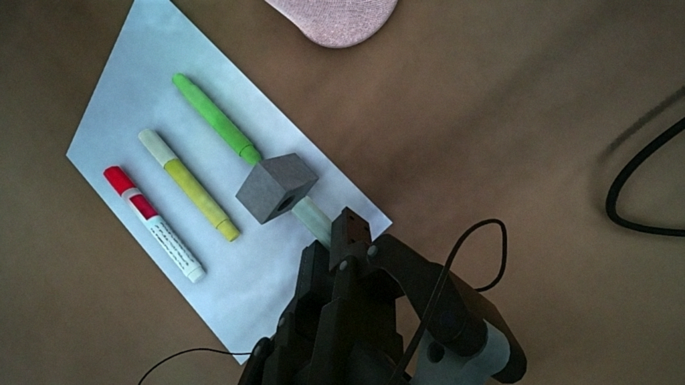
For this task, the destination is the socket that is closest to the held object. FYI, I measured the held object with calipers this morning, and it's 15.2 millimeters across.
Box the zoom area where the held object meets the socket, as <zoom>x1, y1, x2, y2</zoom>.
<zoom>260, 150, 360, 250</zoom>
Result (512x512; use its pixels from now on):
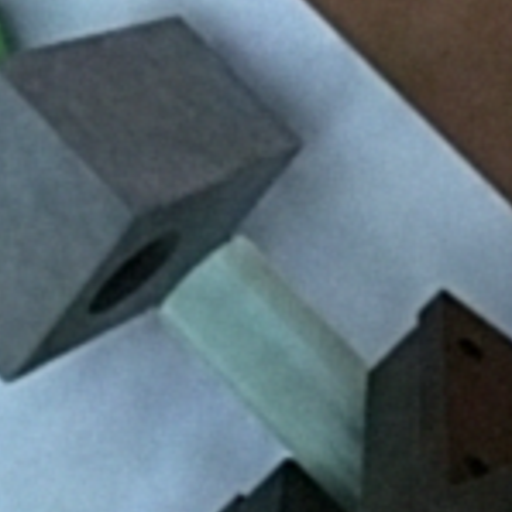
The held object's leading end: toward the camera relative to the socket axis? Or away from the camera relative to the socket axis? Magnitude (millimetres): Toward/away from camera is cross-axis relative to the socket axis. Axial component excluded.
Toward, 9.7 mm
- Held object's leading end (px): (201, 275)
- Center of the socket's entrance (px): (135, 272)
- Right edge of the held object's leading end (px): (244, 235)
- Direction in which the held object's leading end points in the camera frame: [-0.70, -0.71, 0.09]
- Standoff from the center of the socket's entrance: 8.5 mm
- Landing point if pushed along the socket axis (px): (157, 230)
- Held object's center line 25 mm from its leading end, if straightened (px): (333, 414)
